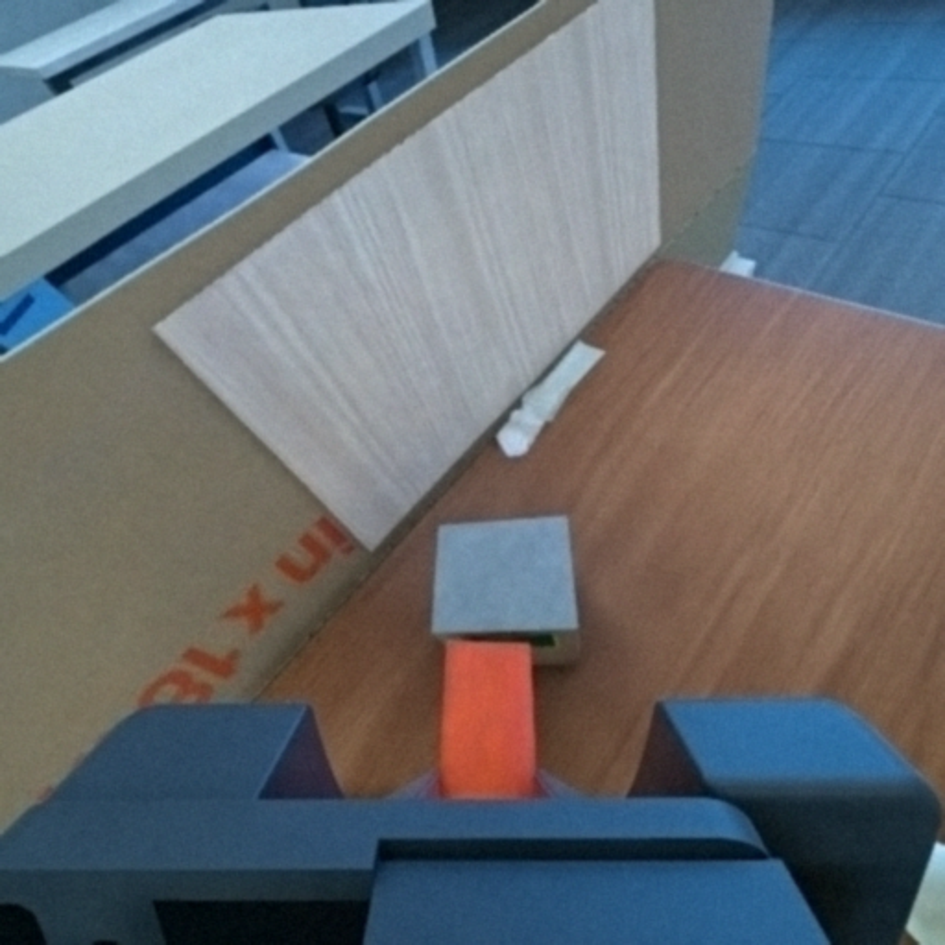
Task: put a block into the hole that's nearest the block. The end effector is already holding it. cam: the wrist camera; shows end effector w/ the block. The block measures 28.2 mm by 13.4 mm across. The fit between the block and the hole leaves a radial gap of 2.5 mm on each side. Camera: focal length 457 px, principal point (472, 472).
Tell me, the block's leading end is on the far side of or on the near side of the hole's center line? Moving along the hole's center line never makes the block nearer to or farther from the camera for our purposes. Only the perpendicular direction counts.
near side

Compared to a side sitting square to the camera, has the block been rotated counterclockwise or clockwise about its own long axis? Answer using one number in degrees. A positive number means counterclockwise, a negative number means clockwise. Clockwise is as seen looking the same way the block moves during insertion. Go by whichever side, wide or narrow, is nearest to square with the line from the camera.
-2

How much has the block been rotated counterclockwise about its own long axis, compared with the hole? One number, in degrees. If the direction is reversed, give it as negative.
-13
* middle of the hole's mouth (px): (509, 642)
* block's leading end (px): (487, 646)
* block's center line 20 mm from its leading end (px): (487, 710)
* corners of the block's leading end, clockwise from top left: (446, 640), (530, 642), (526, 651), (448, 649)
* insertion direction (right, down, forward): [0.02, -0.84, 0.54]
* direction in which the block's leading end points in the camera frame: [0.02, -0.83, 0.55]
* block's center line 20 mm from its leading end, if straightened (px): (487, 710)
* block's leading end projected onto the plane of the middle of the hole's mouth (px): (487, 635)
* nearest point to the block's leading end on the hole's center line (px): (509, 652)
